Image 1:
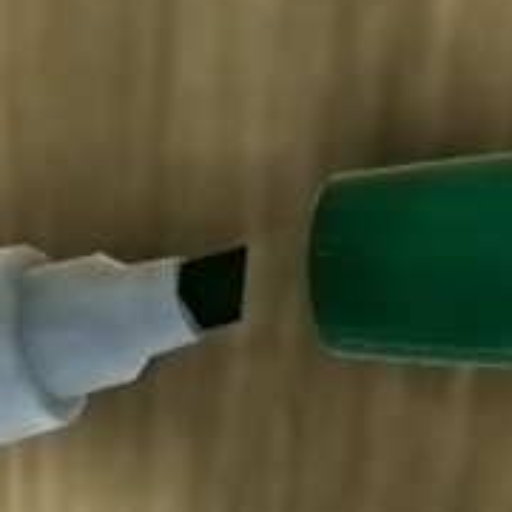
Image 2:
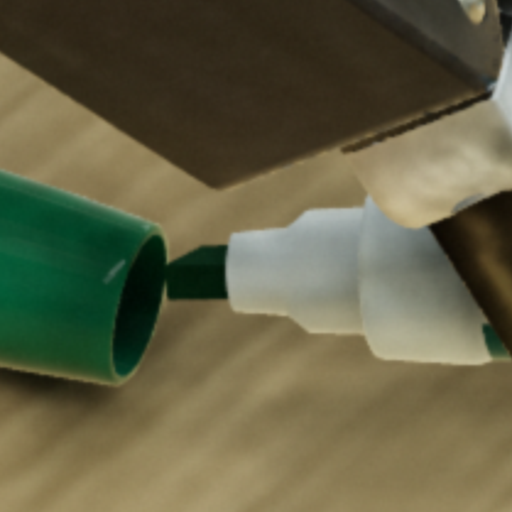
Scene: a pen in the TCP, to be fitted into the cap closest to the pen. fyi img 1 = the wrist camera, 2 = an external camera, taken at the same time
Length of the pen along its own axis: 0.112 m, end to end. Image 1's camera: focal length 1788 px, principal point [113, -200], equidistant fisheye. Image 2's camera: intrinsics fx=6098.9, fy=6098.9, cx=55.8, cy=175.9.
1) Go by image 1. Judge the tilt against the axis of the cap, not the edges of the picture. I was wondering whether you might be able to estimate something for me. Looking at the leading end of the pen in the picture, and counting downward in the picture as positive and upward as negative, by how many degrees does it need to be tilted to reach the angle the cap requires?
+14.4°

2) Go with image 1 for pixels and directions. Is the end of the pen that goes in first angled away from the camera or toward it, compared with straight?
away

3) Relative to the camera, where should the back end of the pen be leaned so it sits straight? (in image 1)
Away from the camera

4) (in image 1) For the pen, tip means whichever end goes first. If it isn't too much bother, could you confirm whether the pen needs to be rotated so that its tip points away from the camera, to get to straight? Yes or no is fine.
No

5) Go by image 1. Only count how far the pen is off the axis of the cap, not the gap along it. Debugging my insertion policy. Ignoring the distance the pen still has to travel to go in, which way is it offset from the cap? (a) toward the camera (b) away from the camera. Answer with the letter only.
a
